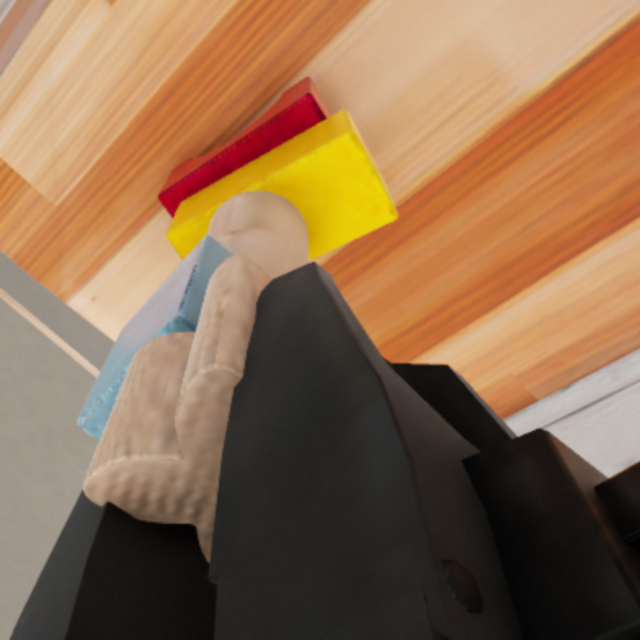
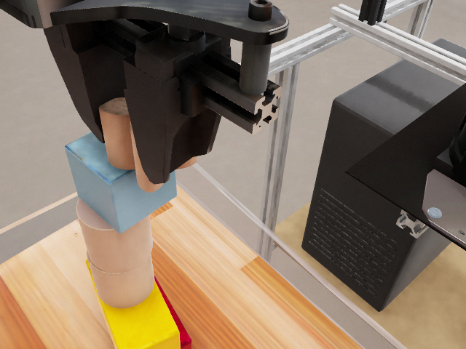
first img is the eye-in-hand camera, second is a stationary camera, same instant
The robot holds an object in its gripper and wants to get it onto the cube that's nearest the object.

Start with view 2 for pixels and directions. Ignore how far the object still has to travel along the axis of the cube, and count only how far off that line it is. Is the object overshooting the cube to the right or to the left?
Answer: right
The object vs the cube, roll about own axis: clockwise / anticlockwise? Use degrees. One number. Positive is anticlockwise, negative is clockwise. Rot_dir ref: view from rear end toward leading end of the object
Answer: 2
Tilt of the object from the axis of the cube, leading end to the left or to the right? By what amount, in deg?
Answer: 1° left
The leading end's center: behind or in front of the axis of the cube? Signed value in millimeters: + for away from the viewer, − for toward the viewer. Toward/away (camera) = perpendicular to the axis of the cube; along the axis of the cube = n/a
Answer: -11.3
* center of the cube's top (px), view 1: (199, 429)
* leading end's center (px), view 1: (248, 359)
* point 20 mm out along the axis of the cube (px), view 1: (176, 538)
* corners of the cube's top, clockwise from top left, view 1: (179, 313), (339, 434), (215, 523), (70, 425)
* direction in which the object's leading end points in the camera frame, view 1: [0.16, -0.47, 0.87]
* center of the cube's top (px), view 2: (119, 145)
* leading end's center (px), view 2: (153, 159)
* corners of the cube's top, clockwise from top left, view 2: (62, 145), (127, 111), (175, 144), (109, 184)
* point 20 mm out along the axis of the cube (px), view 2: (111, 102)
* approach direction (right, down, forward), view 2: [-0.03, 0.72, 0.70]
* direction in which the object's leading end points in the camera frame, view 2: [-0.05, 0.71, 0.70]
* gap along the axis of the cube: 0.6 mm
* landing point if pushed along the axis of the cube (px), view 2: (153, 160)
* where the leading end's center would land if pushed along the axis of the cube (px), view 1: (248, 357)
